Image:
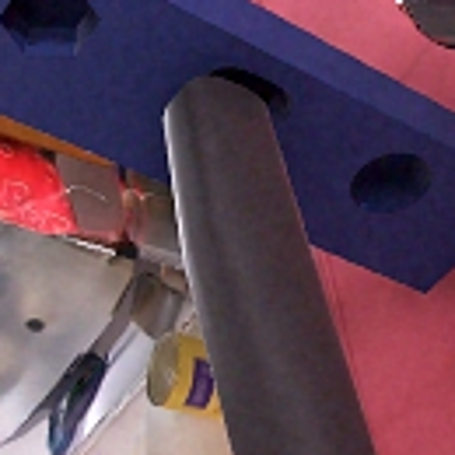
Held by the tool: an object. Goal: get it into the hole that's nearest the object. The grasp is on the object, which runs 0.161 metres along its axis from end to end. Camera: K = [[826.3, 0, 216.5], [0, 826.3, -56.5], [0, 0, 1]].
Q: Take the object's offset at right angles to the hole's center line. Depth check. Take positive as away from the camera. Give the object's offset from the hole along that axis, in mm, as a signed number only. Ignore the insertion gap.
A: -3
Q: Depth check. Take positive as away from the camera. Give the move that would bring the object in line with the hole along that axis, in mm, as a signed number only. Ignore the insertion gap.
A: +3
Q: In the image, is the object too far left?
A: Yes
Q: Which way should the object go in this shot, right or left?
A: It should go right.
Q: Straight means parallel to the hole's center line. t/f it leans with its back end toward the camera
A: true
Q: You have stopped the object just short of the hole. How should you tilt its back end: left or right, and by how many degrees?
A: Left, 2°
